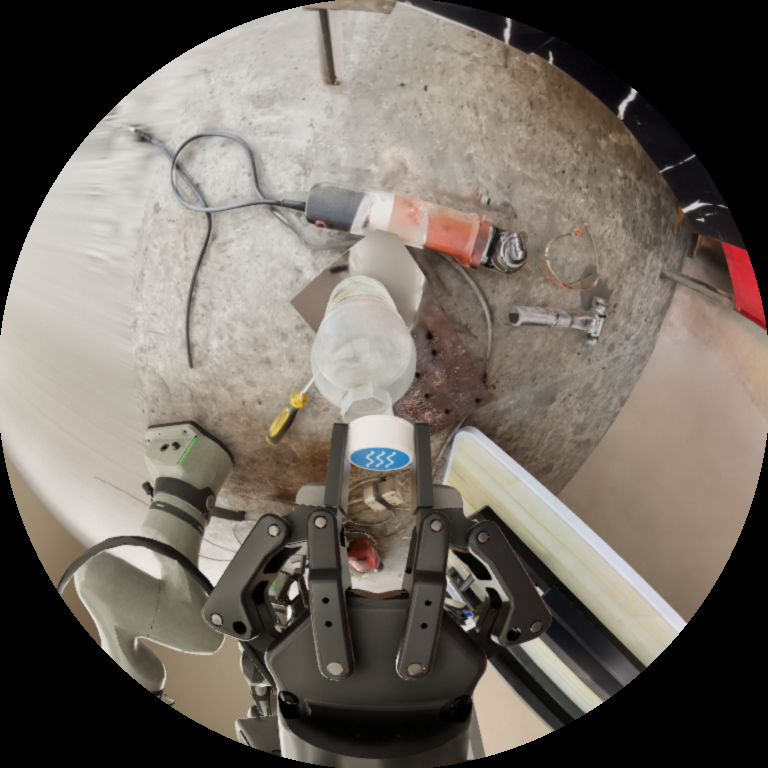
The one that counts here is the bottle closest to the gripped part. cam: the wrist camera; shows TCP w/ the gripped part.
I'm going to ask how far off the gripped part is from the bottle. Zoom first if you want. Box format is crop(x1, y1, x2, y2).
crop(310, 350, 440, 480)
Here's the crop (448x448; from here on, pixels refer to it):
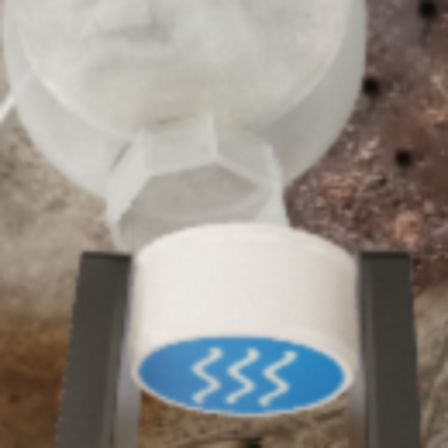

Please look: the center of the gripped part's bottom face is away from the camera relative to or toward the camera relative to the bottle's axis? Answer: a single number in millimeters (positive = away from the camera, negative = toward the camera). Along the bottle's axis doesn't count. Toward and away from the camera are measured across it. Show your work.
Leading end at (245, 284), bottle at (199, 231)
Gap along the axis ≈ 6.9 mm
Pushed straight on, it lands at (240, 251)
Its miss has a component of 25.4 px away from the camera
Scale that way ≈ 5.46 px/mm
Offset = 25.4 / 5.46 = 4.7 mm
Final answer: 4.7

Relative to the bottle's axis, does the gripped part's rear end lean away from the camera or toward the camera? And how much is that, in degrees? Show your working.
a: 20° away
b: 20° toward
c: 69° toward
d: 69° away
If it were straight, the gripped part would be seen about 42° from end-on
It's seen about 62° from end-on
Its rear end leans 62 - 42 = 20° away from the camera, so its leading end points toward the camera
Final answer: a

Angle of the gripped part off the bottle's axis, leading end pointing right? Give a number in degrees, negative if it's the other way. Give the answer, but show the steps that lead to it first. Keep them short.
Leading end at (245, 284)
10 mm back along its center line: (243, 350)
If it were straight, that would be at (253, 335)
The difference has a component of 11.4 px left
At about 7.71 px/mm, that's 11.4 / 7.71 = 1.5 mm
Its rear end leans asin(1.5 / 10) = 9° that way, so its leading end points right
Final answer: 9

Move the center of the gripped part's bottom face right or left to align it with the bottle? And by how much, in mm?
left, 5.3 mm

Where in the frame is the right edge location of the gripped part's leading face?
(361, 283)

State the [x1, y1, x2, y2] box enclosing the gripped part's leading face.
[130, 223, 361, 332]

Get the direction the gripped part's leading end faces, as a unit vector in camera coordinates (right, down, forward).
[0.02, -0.78, 0.62]
